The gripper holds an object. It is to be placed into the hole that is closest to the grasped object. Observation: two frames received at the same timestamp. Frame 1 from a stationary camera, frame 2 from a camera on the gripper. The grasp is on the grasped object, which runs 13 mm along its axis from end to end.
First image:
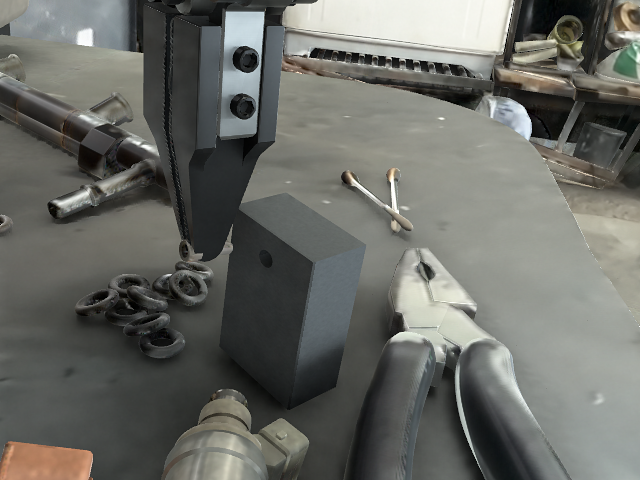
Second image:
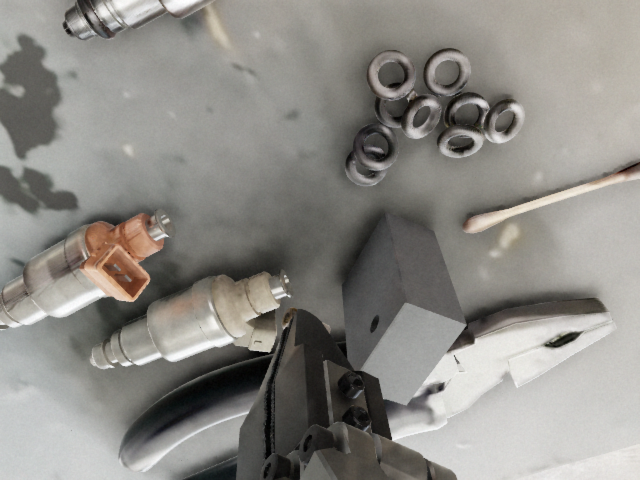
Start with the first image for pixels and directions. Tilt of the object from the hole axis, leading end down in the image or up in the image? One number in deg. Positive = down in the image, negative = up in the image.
10
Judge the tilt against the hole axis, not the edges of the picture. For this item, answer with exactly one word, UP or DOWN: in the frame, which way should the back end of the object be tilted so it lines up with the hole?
DOWN
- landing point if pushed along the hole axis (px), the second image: (374, 348)
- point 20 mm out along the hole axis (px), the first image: (206, 277)
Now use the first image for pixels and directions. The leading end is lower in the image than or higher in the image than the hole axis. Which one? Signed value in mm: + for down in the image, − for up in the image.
-6
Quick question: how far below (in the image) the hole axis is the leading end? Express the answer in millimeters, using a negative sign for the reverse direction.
-6
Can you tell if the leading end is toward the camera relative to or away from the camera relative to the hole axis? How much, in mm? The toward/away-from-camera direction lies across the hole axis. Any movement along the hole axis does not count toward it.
toward, 7 mm
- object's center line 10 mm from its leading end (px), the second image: (297, 321)
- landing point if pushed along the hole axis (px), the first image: (274, 234)
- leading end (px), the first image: (230, 247)
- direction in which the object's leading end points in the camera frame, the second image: [0.84, 0.36, 0.40]
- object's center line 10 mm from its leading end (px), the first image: (196, 249)
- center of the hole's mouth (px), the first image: (265, 258)
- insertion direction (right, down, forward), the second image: [0.91, 0.35, 0.23]
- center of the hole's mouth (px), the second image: (374, 323)
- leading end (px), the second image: (328, 332)
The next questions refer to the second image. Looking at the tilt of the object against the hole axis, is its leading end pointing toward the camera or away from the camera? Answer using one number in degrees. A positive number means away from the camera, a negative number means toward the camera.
10
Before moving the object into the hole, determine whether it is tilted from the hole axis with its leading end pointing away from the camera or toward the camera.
away
